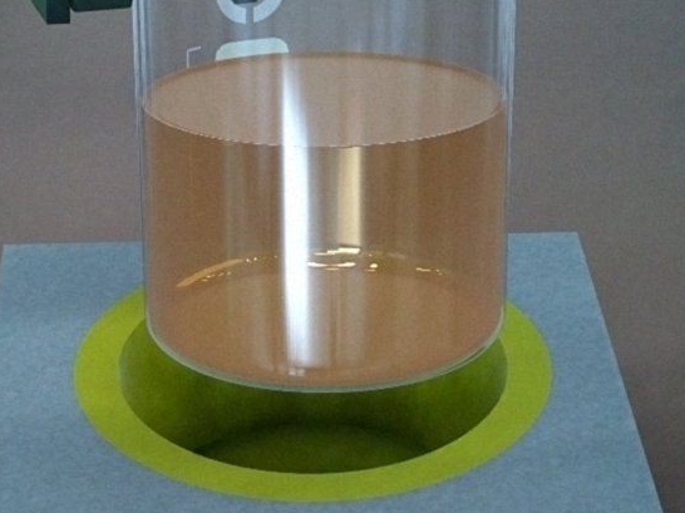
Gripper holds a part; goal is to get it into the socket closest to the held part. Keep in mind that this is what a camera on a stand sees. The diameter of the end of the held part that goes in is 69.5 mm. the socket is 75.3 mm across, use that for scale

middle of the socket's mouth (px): (311, 362)
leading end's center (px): (324, 331)
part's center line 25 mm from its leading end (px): (324, 207)
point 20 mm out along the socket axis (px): (311, 271)
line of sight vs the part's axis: 69°
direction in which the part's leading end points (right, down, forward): [0.01, 0.93, 0.37]
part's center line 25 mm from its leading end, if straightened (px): (324, 216)
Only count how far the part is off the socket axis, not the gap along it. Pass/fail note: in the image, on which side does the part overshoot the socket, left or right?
Right
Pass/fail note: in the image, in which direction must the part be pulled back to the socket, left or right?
Left
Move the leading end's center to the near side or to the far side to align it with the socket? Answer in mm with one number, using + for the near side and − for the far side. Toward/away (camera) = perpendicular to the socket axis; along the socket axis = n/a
3.4
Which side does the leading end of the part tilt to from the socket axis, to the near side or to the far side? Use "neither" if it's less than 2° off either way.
near side
